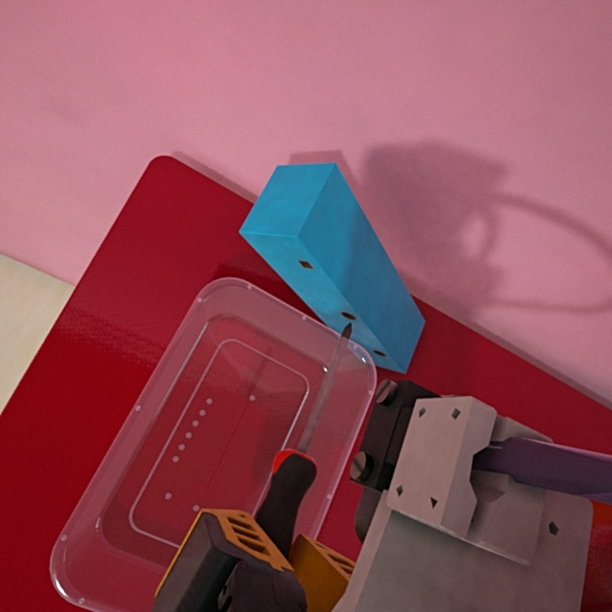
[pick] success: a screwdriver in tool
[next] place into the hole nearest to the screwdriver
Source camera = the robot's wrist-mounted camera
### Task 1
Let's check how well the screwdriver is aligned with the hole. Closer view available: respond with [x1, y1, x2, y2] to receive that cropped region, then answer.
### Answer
[310, 280, 410, 380]
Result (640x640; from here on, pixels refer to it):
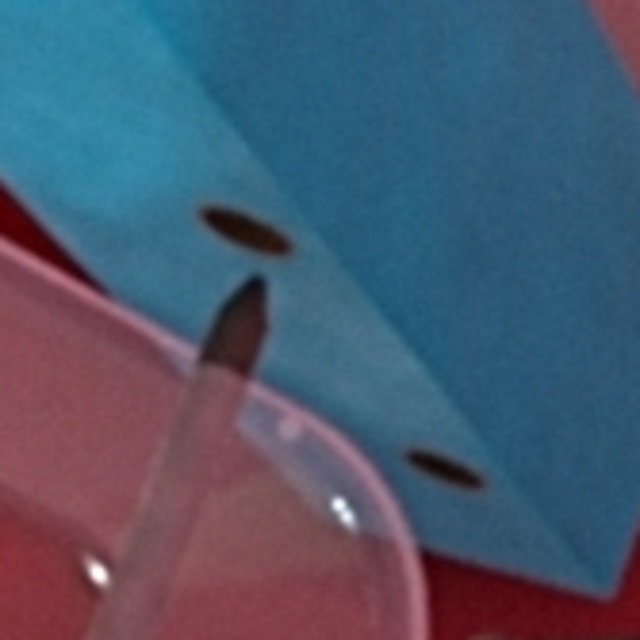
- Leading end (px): [259, 276]
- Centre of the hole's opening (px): [245, 231]
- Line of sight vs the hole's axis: 71°
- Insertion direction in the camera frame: [0.41, -0.86, 0.31]
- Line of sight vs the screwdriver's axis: 68°
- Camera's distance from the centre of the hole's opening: 23.1 cm
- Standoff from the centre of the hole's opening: 6 mm
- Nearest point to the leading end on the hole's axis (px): [218, 291]
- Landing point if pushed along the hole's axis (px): [286, 214]
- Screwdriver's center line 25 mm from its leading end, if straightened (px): [136, 556]
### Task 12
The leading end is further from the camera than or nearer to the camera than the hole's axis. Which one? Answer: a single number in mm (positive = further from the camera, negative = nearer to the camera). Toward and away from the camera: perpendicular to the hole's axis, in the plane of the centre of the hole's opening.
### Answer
-8
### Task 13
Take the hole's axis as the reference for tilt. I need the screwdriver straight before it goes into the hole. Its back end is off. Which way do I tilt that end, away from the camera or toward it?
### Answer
Away from the camera.
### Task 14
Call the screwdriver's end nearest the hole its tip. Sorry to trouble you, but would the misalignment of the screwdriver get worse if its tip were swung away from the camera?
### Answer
Yes
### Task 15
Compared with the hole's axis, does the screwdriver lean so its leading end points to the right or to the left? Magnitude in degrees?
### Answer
Left, 2°
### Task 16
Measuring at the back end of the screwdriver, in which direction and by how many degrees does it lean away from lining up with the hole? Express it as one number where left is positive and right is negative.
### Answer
-2°
